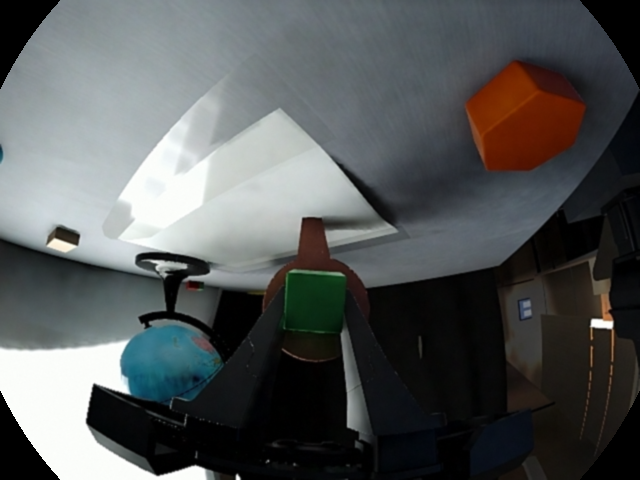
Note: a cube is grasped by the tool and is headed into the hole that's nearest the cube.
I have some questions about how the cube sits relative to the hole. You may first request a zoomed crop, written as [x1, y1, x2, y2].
[220, 180, 370, 330]
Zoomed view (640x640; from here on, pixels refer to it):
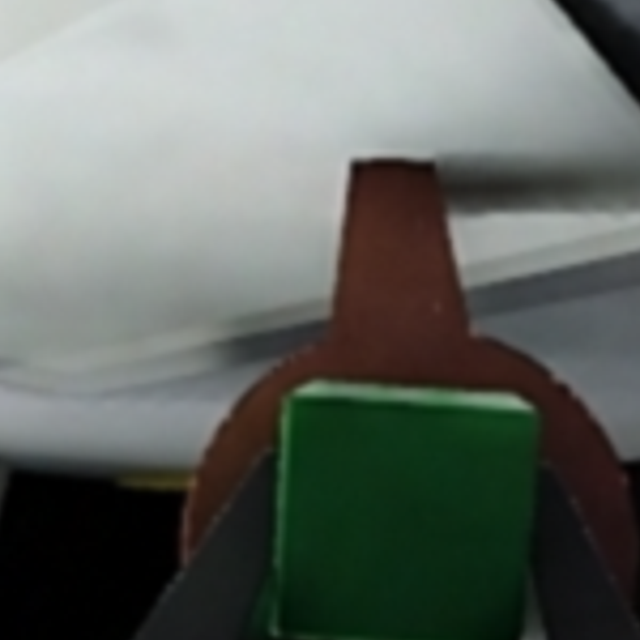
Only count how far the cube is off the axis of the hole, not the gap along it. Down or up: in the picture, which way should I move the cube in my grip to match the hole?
down
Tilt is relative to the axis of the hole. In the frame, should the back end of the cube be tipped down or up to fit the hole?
up
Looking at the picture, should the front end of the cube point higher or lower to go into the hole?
lower
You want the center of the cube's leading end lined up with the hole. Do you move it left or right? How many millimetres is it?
0 mm
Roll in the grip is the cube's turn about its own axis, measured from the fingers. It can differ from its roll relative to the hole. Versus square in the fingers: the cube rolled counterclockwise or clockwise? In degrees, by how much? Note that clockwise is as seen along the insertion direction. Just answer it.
Clockwise, 1°
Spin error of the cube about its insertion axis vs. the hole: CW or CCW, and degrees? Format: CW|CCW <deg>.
CW 7
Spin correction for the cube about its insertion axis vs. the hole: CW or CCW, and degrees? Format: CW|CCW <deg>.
CCW 7
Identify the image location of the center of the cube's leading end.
(408, 490)
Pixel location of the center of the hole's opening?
(410, 547)
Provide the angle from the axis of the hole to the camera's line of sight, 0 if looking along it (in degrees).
2°
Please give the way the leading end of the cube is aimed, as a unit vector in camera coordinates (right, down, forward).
[0.00, 0.07, 1.00]
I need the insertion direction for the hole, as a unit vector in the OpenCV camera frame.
[-0.01, 0.30, 0.95]
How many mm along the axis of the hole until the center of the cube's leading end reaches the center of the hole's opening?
Hard to tell when looking along the axis: probably 0 to 13 mm. A side view would settle it.
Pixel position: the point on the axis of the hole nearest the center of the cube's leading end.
(410, 546)
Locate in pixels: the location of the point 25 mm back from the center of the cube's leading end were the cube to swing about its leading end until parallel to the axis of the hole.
(407, 470)
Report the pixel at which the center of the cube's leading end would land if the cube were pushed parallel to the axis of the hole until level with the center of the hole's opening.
(408, 494)
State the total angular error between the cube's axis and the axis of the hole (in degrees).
14°
